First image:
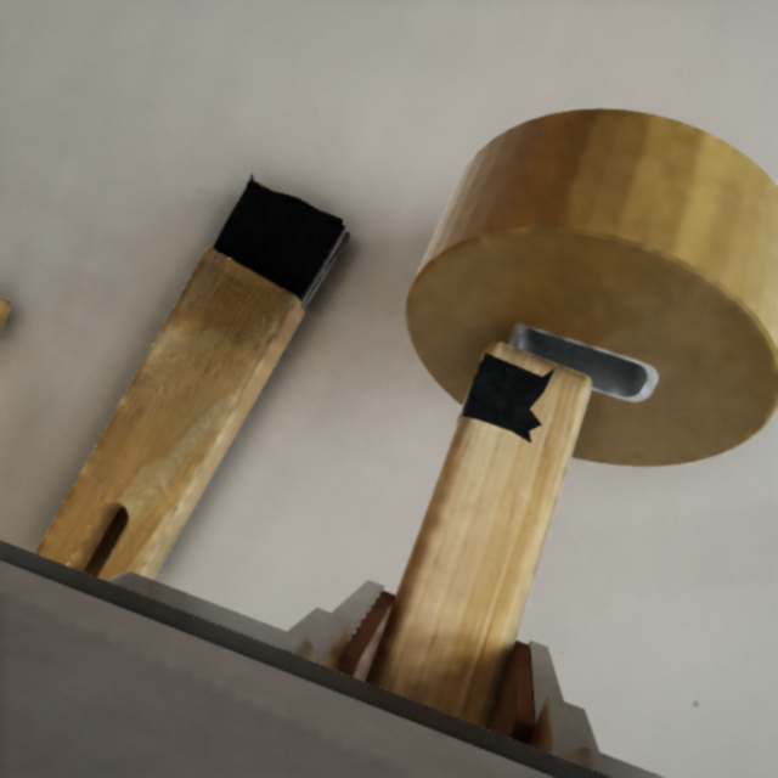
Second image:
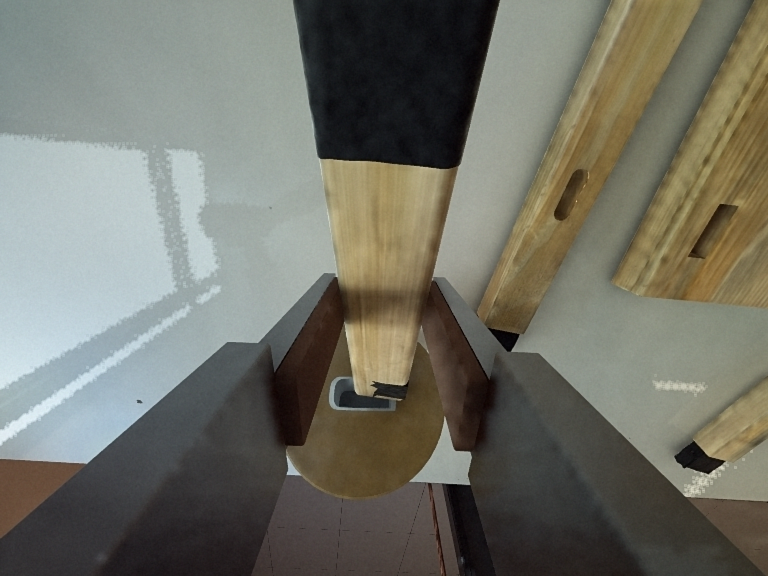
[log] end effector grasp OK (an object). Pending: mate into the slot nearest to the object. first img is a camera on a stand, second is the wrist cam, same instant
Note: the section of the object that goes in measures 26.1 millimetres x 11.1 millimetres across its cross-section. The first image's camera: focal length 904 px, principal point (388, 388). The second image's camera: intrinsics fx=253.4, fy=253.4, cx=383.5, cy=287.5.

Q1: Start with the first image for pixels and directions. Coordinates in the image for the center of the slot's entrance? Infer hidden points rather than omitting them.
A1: (580, 365)
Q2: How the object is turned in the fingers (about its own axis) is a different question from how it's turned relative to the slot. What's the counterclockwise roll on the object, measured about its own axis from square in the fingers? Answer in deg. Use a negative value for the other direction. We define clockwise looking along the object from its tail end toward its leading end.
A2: -6.1
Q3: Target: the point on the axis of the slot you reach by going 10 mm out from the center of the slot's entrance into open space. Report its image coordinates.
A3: (569, 400)
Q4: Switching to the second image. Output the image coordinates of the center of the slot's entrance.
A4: (362, 392)
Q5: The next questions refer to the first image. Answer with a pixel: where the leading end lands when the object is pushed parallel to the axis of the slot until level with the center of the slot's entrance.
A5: (541, 356)
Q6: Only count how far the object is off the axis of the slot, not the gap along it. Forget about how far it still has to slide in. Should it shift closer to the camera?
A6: Yes
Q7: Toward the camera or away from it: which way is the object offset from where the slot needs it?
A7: Away
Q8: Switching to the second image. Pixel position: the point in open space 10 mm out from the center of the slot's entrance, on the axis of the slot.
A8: (361, 387)
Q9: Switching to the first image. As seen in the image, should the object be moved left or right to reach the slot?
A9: Right
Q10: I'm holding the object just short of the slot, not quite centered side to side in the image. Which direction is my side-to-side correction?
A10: Rightward.
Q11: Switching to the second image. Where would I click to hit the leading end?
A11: (380, 388)
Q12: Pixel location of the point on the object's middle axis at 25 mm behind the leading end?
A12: (381, 367)
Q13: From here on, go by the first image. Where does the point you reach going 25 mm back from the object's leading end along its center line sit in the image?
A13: (507, 460)
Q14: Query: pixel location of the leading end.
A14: (538, 364)
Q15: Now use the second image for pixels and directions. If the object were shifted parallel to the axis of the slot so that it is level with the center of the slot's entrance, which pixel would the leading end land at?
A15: (380, 390)
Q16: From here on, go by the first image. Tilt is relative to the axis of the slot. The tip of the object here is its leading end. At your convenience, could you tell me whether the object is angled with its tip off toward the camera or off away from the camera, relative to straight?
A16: Toward
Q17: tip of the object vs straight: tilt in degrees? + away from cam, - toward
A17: -6.2°
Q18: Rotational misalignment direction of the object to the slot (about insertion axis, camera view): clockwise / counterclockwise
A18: clockwise
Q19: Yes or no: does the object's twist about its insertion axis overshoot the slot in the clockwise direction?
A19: Yes
